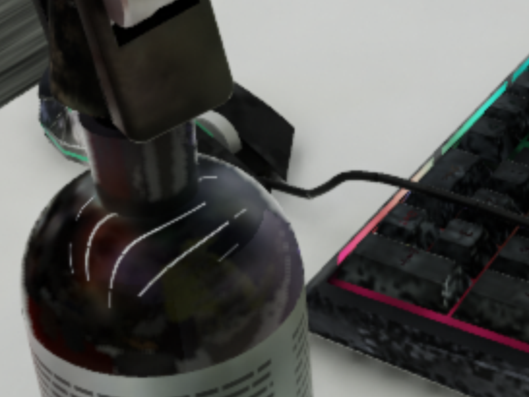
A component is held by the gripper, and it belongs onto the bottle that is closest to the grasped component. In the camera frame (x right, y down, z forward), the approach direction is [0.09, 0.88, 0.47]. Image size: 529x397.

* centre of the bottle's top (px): (135, 108)
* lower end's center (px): (121, 88)
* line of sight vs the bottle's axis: 61.1°
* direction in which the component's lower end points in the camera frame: [-0.04, 0.92, 0.40]
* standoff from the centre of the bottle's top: 5 mm
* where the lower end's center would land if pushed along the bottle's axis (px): (125, 113)

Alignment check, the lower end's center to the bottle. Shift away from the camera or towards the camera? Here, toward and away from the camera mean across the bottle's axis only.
away

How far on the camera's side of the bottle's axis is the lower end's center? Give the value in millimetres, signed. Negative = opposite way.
1

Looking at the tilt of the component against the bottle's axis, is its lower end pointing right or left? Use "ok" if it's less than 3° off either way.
left

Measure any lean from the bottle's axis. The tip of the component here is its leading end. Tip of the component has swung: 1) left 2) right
1

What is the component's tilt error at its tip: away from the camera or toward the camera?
The tip is off by 3.4° toward the camera.

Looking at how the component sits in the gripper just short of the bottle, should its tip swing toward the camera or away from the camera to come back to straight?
Its tip should swing 3.4° away from the camera.
